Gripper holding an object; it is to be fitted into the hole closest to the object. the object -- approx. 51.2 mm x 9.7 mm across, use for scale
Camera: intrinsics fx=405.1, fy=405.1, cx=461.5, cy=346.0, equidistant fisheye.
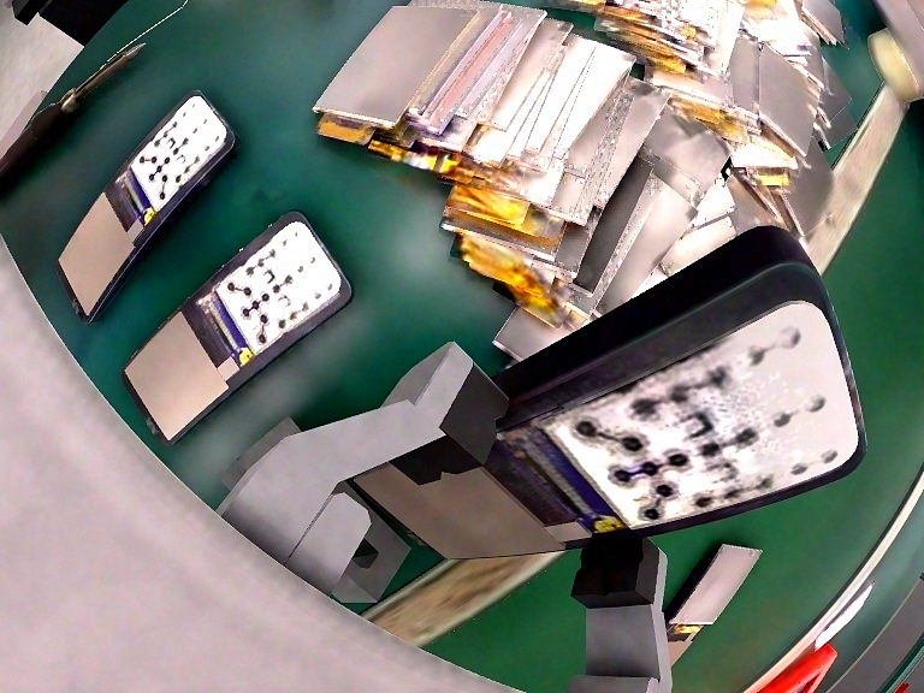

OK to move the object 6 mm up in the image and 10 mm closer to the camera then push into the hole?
No. Tilt the object's back end 3.8° up in the image and 7.0° farther from the camera, pivoting on its leading end. Roll it 5.5° clockwise, as seen from its back end. Then make that move, and guide it straight in.
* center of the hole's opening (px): (326, 517)
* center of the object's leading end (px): (395, 510)
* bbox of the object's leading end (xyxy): [348, 461, 445, 554]
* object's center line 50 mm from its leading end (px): (498, 488)
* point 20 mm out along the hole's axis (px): (351, 507)
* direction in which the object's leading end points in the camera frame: [-0.63, 0.42, 0.66]
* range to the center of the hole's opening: 16.1 cm
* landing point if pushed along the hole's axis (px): (353, 524)
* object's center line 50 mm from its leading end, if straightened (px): (507, 469)
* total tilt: 8.0°
